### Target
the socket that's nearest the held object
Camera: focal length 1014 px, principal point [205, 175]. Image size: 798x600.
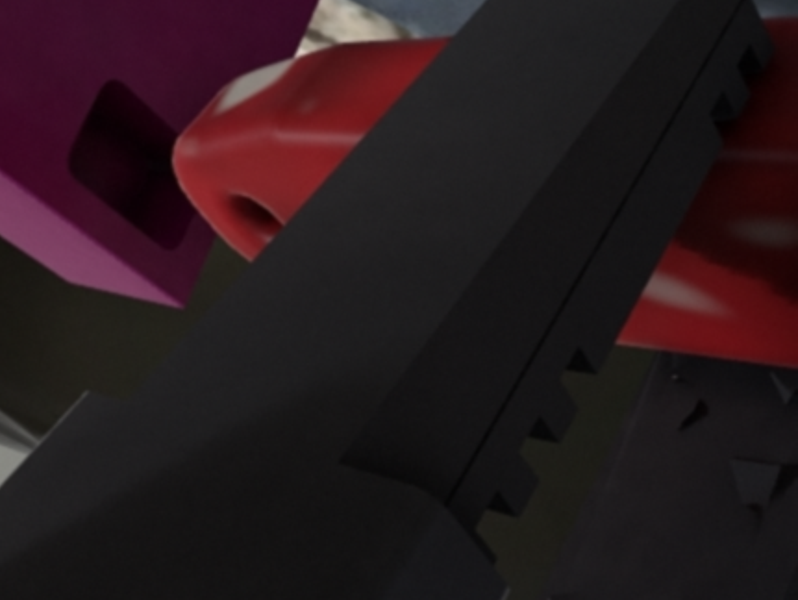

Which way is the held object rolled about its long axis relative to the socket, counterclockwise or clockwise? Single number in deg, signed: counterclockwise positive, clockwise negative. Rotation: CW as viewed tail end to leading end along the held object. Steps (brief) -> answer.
Across its leading end, its midline runs from [197, 216] to [263, 140]
Matched to the socket, that would run from [206, 224] to [254, 131]
So it's rolled about 14° clockwise
Answer: -14

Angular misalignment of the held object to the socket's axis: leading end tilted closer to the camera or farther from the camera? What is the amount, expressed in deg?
16 deg farther

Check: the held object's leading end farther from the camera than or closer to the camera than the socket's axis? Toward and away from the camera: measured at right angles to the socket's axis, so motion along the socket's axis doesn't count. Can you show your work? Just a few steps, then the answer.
Leading end at [230, 177], socket at [143, 168]
Gap along the axis ≈ 16.2 mm
Pushed straight in, it lands at [133, 166]
Its miss has a component of 10.6 px closer to the camera
Scale that way ≈ 5.69 px/mm
Offset = 10.6 / 5.69 = 1.9 mm
Answer: closer

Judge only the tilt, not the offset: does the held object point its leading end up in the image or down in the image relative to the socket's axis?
down
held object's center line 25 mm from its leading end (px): [376, 182]
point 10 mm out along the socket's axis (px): [201, 174]
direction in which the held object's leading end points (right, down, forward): [-0.53, -0.02, 0.85]
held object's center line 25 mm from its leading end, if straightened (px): [423, 198]
